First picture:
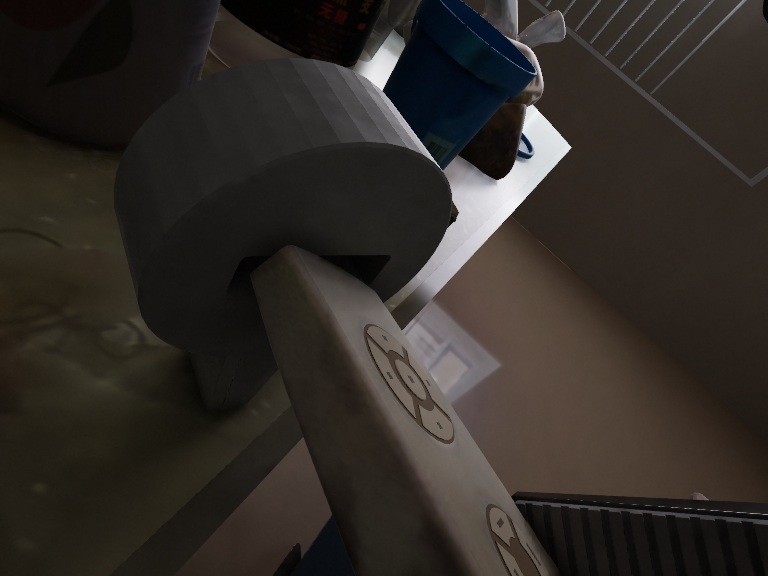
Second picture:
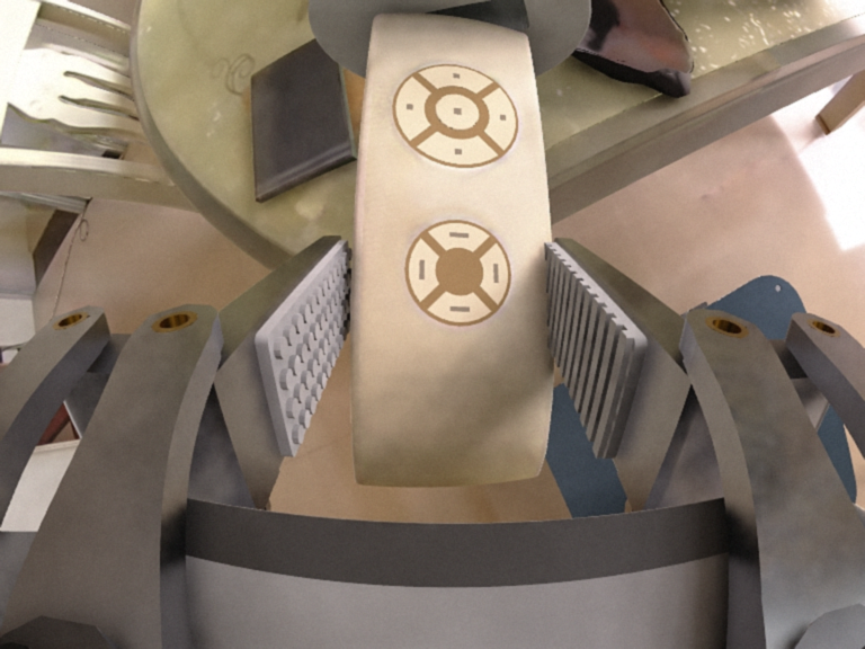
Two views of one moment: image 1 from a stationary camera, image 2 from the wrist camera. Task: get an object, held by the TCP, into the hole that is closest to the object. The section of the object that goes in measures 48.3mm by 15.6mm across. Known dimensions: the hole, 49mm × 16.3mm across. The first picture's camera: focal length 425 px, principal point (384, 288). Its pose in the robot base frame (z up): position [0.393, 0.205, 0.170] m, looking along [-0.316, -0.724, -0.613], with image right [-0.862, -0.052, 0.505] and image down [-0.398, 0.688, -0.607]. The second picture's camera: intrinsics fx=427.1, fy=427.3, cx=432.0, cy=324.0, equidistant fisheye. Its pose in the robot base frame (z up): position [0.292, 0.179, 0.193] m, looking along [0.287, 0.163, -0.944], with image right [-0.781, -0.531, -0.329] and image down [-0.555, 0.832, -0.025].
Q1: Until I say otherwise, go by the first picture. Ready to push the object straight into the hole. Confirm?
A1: Not yet. Roll the object 28° counterclockwise, as seen from its tail end. Then slide it straight in.
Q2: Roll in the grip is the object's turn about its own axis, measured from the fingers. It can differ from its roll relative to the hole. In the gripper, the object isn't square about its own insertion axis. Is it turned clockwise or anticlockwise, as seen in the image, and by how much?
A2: clockwise, 10°
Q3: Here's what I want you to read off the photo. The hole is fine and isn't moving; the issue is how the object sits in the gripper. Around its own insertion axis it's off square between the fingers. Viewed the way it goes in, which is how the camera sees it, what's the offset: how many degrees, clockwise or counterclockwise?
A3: 10 degrees clockwise
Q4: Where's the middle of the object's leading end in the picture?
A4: (319, 279)
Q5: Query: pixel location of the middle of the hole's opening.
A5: (316, 274)
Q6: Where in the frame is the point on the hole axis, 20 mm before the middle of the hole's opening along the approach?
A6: (345, 332)
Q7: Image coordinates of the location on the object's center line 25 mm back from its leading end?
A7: (358, 353)
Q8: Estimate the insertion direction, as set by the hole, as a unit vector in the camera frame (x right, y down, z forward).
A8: [-0.44, -0.79, 0.42]
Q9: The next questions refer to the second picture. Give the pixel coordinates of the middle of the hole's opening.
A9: (450, 24)
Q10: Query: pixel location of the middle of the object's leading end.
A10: (450, 29)
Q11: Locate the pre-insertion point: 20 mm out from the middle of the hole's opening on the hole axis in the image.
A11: (451, 72)
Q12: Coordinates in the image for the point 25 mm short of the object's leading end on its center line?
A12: (450, 89)
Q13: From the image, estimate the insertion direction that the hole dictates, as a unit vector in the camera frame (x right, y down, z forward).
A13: [0.00, -1.00, 0.03]
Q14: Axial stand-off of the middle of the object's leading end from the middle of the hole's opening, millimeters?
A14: 2 mm
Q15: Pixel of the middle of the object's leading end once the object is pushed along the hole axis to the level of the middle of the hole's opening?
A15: (449, 24)
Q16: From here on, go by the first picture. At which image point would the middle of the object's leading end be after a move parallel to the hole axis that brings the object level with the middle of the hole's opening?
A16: (316, 273)
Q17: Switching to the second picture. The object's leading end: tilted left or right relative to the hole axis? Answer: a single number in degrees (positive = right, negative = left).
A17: 1
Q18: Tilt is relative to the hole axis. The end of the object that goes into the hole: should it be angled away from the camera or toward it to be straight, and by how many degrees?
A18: Toward the camera, 2°
